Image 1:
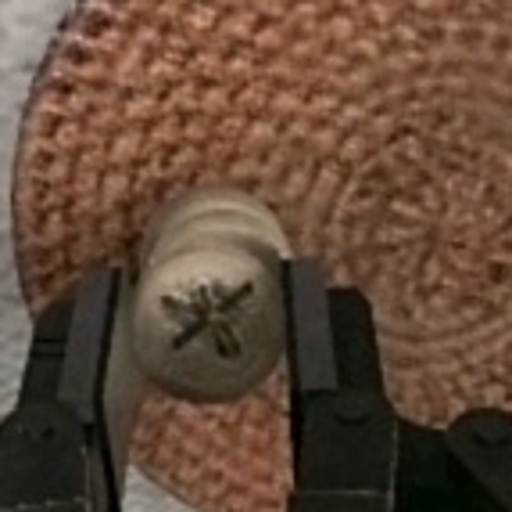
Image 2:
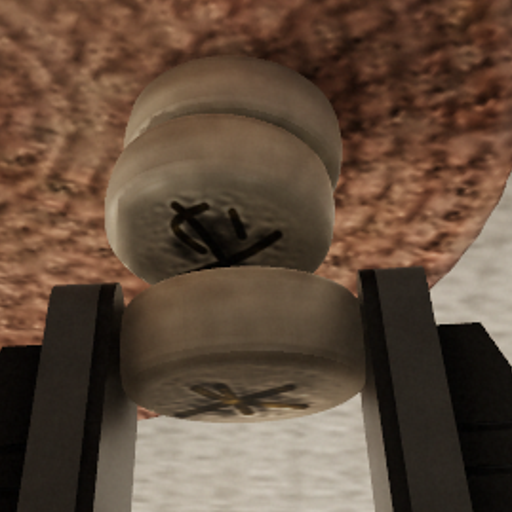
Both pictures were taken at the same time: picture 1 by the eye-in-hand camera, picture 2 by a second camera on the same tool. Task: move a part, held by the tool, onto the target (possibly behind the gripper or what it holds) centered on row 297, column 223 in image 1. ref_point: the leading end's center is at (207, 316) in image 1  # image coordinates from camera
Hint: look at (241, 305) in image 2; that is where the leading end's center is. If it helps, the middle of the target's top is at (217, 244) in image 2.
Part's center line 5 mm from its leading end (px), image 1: (206, 325)
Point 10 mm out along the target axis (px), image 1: (226, 326)
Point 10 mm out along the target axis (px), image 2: (212, 327)
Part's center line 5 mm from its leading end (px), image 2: (243, 354)
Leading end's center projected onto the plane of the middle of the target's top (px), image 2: (244, 247)
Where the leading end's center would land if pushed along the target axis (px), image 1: (206, 295)
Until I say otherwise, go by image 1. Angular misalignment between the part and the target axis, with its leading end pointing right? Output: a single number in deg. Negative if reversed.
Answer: 3
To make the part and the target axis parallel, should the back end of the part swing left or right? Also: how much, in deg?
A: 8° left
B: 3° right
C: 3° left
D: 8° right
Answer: B
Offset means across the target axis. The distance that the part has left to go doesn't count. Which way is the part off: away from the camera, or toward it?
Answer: toward
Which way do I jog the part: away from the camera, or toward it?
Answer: away
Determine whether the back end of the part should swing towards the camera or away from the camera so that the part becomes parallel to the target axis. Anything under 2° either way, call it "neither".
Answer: Away
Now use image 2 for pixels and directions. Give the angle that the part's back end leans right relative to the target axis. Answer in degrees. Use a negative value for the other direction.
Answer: 5
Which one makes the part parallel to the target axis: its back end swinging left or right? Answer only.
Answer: Left
